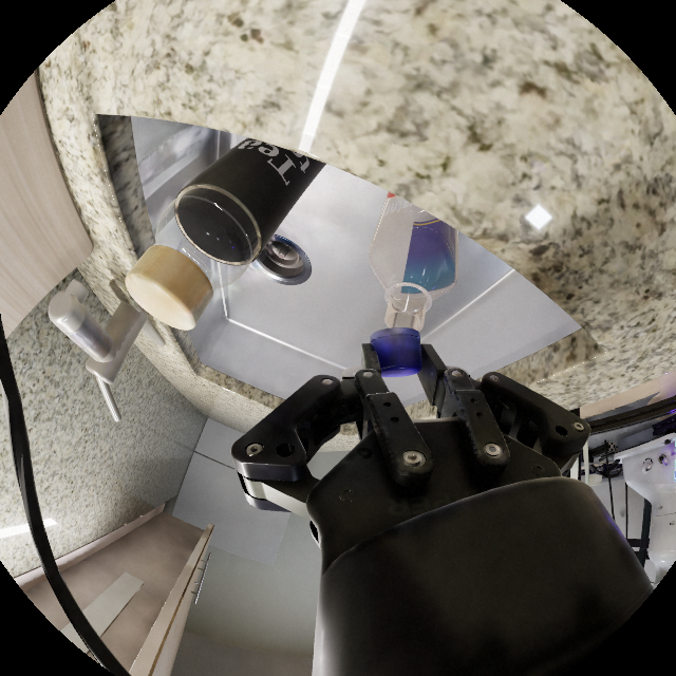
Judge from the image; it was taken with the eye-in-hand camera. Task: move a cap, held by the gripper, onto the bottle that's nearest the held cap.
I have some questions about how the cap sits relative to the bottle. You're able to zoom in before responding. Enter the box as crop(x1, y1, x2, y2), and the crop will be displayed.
crop(370, 270, 480, 380)
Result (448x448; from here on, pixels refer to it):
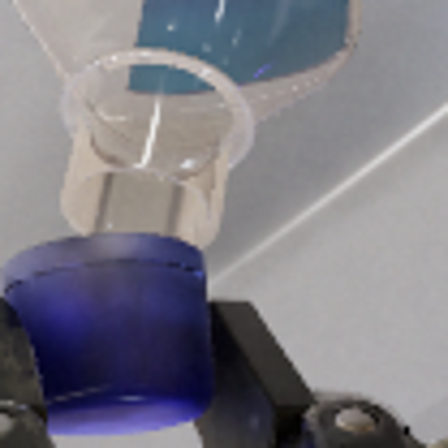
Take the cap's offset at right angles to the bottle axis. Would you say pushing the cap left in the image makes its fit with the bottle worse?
Yes
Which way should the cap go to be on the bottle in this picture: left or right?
right
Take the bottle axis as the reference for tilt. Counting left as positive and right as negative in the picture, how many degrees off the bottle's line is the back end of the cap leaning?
-15°
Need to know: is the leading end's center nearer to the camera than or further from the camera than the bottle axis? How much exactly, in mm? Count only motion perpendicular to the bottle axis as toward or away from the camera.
Nearer, 1.1 mm
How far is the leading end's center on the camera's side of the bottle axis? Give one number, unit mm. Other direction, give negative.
1.1
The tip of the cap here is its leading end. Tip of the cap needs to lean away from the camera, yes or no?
Yes
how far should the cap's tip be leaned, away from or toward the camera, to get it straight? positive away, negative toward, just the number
+14°
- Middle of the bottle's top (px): (140, 213)
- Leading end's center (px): (102, 266)
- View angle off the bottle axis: 55 deg
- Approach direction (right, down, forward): [0.28, -0.83, 0.48]
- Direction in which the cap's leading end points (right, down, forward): [-0.01, -0.95, 0.31]
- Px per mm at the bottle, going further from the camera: 3.7
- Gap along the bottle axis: 11.5 mm
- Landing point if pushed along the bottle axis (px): (115, 204)
